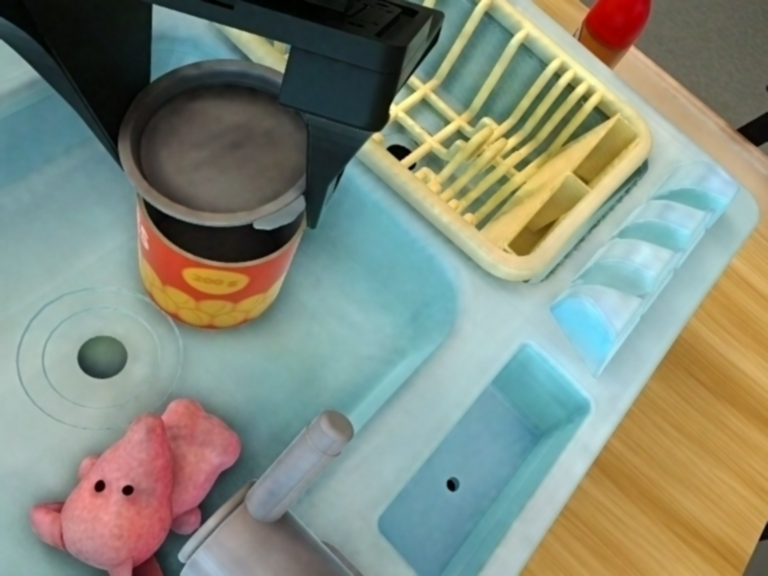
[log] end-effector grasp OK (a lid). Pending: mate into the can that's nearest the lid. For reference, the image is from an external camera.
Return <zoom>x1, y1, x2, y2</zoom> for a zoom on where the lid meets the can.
<zoom>60, 90, 370, 400</zoom>
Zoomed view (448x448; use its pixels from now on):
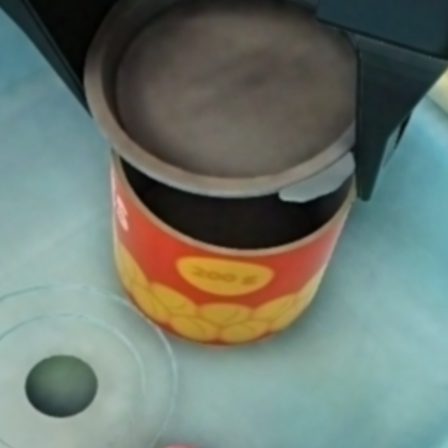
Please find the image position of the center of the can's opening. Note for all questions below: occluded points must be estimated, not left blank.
[241, 148]
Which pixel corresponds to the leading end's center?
[241, 89]
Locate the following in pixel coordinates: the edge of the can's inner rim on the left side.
[120, 123]
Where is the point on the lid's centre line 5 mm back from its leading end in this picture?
[239, 75]
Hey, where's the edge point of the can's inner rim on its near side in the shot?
[222, 247]
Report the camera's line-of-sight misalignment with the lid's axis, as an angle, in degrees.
37.3
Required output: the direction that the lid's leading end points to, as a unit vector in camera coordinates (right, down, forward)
[-0.10, 0.44, 0.89]
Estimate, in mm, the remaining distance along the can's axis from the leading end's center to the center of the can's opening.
25.8 mm
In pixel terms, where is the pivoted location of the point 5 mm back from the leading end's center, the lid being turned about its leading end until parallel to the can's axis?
[244, 75]
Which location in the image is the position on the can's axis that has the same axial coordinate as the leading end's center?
[253, 85]
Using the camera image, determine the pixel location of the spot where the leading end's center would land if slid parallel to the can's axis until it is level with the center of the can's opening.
[229, 152]
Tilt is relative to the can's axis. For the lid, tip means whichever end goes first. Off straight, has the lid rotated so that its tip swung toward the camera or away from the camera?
Away from the camera
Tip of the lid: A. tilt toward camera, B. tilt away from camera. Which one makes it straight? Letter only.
A
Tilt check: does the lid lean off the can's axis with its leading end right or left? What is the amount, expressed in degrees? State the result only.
11.6° right
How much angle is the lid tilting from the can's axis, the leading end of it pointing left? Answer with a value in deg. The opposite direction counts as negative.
-11.6
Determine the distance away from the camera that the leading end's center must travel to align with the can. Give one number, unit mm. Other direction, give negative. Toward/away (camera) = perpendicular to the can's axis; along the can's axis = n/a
1.9
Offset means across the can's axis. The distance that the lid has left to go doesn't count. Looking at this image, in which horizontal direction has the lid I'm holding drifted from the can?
To the left.
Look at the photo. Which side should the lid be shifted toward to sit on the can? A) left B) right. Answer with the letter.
B
